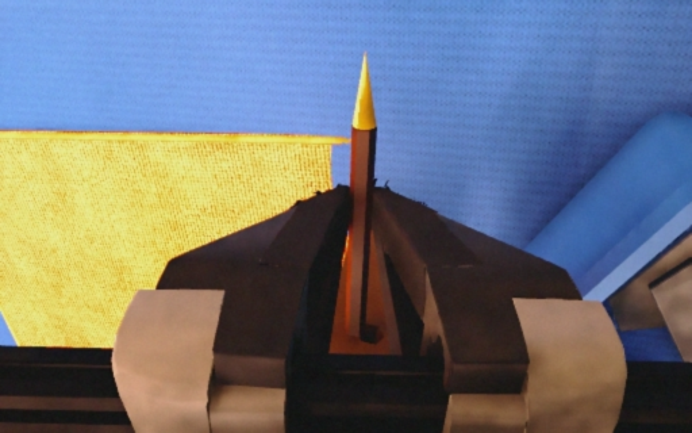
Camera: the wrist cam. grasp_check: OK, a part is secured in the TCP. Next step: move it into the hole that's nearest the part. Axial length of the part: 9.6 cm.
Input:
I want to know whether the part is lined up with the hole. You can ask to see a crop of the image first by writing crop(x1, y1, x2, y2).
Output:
crop(280, 220, 420, 360)
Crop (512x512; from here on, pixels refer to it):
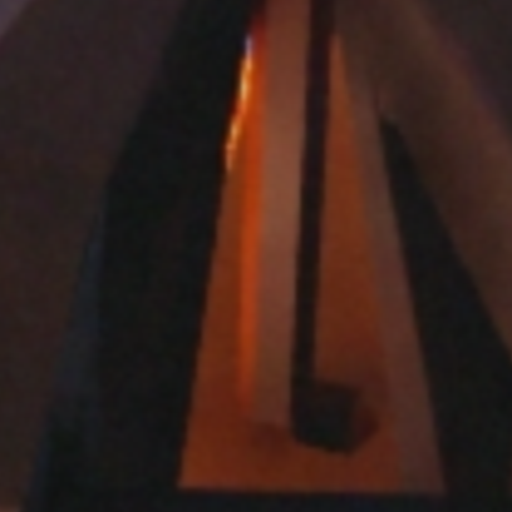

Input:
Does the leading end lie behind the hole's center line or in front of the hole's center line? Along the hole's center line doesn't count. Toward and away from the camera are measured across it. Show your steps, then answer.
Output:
Leading end at [274, 403], hole at [328, 415]
Gap along the axis ≈ 2.1 mm
Pushed straight in, it lands at [270, 419]
Its miss has a component of 20.8 px toward the viewer
Scale that way ≈ 7.46 px/mm
Offset = 20.8 / 7.46 = 2.8 mm
Answer: In front

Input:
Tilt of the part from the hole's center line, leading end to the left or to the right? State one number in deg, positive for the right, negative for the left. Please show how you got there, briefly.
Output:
Leading end at [274, 403]
30 mm back along its center line: [287, 149]
If it were straight, that would be at [339, 156]
The difference has a component of 51.7 px to the left
At about 11.54 px/mm, that's 51.7 / 11.54 = 4.5 mm
Its tail end leans asin(4.5 / 30) = 9° that way, so its leading end points to the right
Answer: 9
